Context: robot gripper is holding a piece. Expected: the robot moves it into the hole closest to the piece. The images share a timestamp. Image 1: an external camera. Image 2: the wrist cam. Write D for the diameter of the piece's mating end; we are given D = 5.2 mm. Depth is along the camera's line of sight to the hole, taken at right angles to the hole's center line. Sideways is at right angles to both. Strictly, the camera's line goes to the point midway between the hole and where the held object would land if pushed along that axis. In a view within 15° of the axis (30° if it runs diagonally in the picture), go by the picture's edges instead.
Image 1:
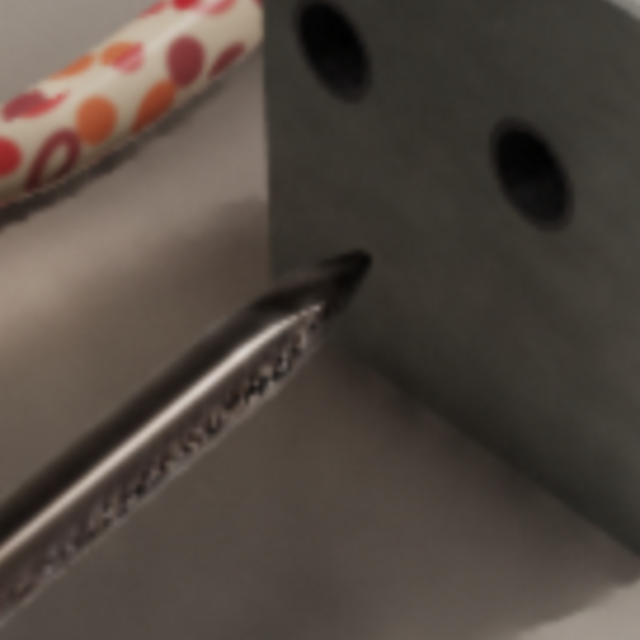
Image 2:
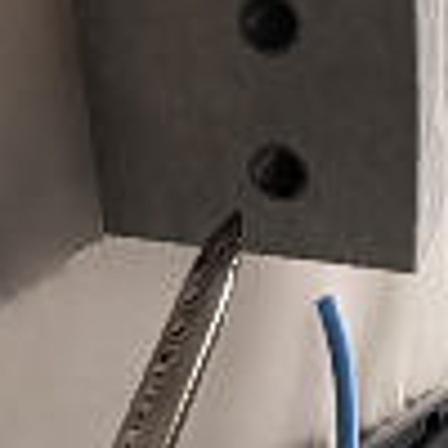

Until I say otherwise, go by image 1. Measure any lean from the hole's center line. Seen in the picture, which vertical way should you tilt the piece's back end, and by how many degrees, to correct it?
Up, 8°
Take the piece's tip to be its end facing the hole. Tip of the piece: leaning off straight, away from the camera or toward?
Away
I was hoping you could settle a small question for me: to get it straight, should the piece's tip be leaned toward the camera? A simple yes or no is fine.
Yes
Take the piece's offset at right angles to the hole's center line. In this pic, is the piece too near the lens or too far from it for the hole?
Too far
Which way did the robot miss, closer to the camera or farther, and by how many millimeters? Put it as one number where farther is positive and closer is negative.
+1 mm
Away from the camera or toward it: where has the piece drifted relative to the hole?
Away from it
